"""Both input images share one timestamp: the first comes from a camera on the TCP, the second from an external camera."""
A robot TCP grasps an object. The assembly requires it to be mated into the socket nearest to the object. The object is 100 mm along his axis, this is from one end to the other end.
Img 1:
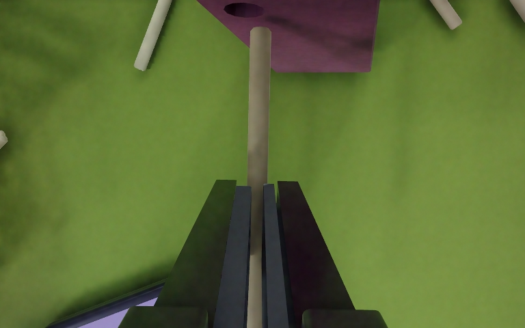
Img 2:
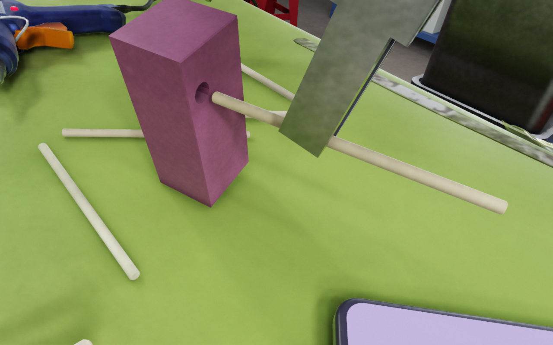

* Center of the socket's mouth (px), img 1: (244, 10)
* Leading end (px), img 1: (260, 29)
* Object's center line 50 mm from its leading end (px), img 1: (255, 275)
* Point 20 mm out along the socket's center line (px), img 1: (240, 114)
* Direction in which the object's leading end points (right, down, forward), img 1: [0.02, -1.00, -0.06]
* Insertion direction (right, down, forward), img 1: [0.05, -1.00, -0.05]
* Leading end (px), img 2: (214, 96)
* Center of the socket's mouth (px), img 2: (202, 93)
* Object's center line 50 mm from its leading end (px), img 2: (343, 146)
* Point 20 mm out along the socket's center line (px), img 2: (250, 112)
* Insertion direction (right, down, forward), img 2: [-0.87, -0.38, 0.32]
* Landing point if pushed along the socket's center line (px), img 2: (207, 94)
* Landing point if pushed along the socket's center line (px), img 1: (261, 14)
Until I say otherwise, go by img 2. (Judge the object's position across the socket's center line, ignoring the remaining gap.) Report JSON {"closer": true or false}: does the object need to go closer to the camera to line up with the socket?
{"closer": true}
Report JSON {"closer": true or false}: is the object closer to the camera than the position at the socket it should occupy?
{"closer": false}
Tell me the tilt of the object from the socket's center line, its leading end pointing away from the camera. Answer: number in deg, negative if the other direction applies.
-1.2
